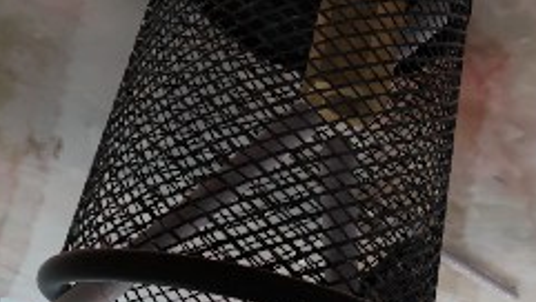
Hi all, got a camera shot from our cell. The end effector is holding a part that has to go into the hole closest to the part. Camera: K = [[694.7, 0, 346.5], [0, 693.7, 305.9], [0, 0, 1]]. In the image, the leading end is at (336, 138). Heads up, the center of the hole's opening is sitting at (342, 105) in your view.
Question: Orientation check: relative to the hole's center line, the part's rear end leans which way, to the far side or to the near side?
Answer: Far side

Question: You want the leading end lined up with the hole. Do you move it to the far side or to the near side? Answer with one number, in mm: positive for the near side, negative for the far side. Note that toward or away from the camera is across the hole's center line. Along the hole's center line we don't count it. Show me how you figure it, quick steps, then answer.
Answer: Leading end at (336, 138), hole at (342, 105)
Gap along the axis ≈ 6.9 mm
Pushed straight in, it lands at (342, 109)
Its miss has a component of 4.1 px to the far side
Scale that way ≈ 2.41 px/mm
Offset = 4.1 / 2.41 = 1.7 mm
So: 1.7

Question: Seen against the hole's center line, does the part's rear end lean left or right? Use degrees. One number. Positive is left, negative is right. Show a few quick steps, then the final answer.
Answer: Leading end at (336, 138)
10 mm back along its center line: (338, 185)
If it were straight, that would be at (327, 181)
The difference has a component of 11.3 px right
At about 4.79 px/mm, that's 11.3 / 4.79 = 2.4 mm
Its rear end leans asin(2.4 / 10) = 14° that way, so its leading end points left
So: -14
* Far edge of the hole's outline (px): (340, 115)
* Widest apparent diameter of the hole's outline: 40 px
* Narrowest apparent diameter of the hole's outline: 21 px
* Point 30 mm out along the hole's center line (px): (314, 237)
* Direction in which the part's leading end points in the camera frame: [-0.03, -1.00, -0.02]
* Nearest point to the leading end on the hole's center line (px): (336, 134)
